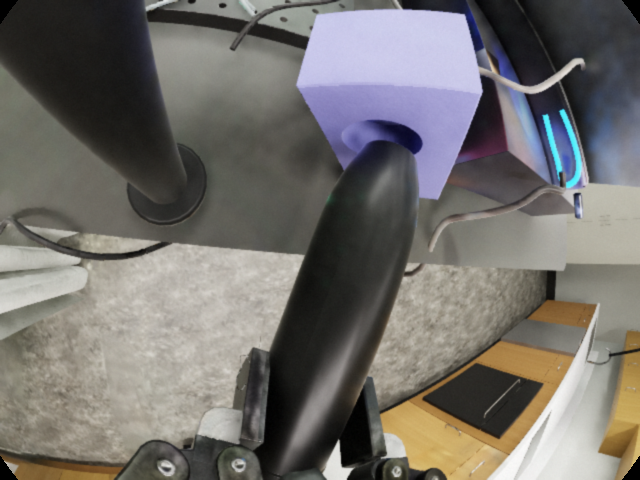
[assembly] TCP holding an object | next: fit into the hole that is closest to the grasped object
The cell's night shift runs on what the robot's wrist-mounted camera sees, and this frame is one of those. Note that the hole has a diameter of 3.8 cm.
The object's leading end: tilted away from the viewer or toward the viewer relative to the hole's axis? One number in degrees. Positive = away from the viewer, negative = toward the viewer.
6
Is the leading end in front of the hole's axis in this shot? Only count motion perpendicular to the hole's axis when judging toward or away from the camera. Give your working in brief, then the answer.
Leading end at (390, 155), hole at (381, 141)
Gap along the axis ≈ 7.9 mm
Pushed straight in, it lands at (391, 139)
Its miss has a component of 3.1 px toward the viewer
Scale that way ≈ 1.02 px/mm
Offset = 3.1 / 1.02 = 3.0 mm
Final answer: Yes
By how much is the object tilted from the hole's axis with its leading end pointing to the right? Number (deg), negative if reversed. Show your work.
Leading end at (390, 155)
50 mm back along its center line: (355, 262)
If it were straight, that would be at (376, 268)
The difference has a component of 21.8 px to the left
At about 2.5 px/mm, that's 21.8 / 2.5 = 8.7 mm
Its back end leans asin(8.7 / 50) = 10° that way, so its leading end points to the right
Final answer: 10
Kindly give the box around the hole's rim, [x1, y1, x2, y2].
[341, 119, 422, 159]
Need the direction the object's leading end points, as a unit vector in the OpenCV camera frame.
[0.34, -0.92, 0.16]
